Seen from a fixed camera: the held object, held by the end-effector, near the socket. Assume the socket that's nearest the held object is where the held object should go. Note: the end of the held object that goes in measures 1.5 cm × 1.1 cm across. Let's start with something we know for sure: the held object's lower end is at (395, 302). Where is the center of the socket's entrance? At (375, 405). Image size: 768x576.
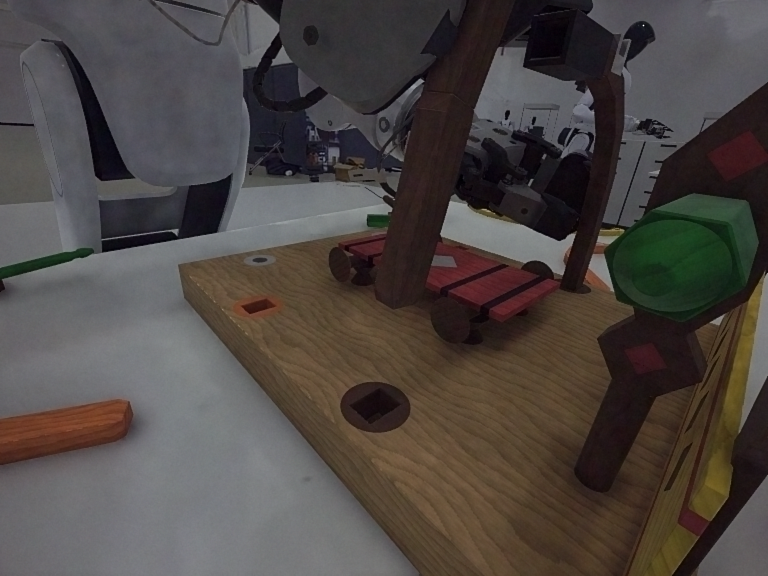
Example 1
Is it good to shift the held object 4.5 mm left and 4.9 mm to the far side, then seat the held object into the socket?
No. That move goes the wrong way. Swing the held object's rear end 9° left and 4° to the near side, pivoting on its lower end. Twist it 4° clockwise, as seen from its rear end. Shift the held object 4.5 mm left and 4.9 mm to the near side. Then push it straight in.
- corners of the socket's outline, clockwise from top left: (350, 405), (380, 388), (400, 404), (370, 423)
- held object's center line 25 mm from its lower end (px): (413, 235)
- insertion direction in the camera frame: [-0.07, 0.91, 0.42]
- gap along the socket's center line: 44.0 mm
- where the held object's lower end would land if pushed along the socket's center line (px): (387, 397)
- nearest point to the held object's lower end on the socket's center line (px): (382, 307)
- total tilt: 10°
